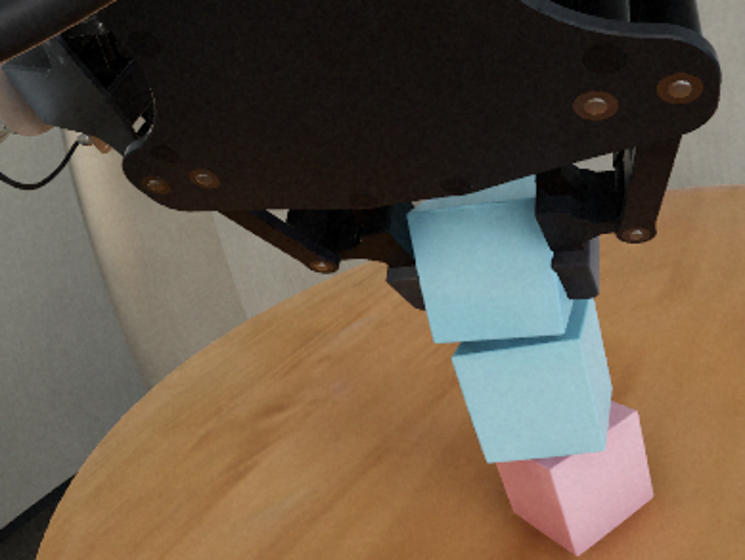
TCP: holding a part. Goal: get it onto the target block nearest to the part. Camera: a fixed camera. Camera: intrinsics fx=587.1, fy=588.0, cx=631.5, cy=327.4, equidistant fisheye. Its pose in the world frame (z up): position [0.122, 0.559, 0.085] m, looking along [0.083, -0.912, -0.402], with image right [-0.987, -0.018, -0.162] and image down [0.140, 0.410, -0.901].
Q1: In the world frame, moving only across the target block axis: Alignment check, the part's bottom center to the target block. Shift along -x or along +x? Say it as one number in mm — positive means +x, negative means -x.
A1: -3.1

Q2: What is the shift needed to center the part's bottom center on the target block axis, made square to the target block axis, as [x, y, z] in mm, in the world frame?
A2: [-3.1, -0.1, 0.0]

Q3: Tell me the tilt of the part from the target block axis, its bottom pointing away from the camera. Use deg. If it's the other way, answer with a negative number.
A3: +2

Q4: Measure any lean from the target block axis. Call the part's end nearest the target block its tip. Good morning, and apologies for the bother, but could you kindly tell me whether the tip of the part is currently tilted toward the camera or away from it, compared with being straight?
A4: Away

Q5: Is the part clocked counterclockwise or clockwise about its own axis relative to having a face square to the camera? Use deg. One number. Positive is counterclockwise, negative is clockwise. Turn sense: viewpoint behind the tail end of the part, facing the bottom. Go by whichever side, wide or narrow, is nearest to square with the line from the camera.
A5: -16

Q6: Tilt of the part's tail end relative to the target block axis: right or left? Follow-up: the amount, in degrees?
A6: right, 4 deg

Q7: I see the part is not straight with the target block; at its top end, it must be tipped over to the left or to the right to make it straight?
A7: It must be tipped to the left.

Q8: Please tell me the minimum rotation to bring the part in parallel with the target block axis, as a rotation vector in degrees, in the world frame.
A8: [1, 4, 0]

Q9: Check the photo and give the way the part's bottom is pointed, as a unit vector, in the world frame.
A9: [0.08, -0.02, -1.00]

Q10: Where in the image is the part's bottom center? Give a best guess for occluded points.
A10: (510, 312)

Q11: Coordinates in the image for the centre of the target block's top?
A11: (525, 320)

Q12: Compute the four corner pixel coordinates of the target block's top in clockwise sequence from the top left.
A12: (482, 305), (592, 288), (580, 338), (449, 357)

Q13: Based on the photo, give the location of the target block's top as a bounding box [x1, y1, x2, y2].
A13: [449, 288, 592, 357]

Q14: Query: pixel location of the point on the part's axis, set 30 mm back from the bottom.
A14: (490, 189)

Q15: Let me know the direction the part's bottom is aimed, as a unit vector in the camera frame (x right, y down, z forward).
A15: [0.09, 0.90, 0.42]

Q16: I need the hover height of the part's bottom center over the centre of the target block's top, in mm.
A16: 2.6 mm

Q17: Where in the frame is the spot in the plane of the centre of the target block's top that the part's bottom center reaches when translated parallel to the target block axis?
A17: (513, 322)

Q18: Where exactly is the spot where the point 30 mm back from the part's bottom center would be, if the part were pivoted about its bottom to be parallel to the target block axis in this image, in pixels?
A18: (481, 190)
